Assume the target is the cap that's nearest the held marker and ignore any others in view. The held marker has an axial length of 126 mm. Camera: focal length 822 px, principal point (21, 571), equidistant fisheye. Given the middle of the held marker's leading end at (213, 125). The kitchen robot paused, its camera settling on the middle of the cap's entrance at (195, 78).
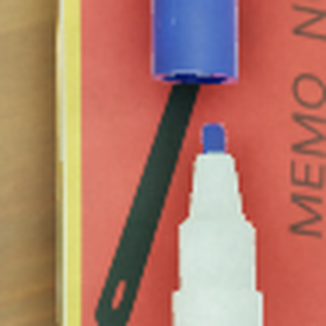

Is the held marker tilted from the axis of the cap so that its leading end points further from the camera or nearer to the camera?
Further

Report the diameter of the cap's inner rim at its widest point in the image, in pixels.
70 px

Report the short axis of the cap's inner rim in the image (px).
10 px

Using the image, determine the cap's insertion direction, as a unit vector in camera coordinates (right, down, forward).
[-0.01, -0.90, -0.44]

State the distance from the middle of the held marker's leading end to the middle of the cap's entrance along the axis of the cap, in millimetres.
9.2 mm

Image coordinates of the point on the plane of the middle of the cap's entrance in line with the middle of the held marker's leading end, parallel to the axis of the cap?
(213, 72)

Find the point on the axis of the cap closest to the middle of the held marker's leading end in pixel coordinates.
(195, 128)

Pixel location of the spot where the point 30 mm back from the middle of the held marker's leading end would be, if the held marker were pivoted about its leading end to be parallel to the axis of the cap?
(208, 298)
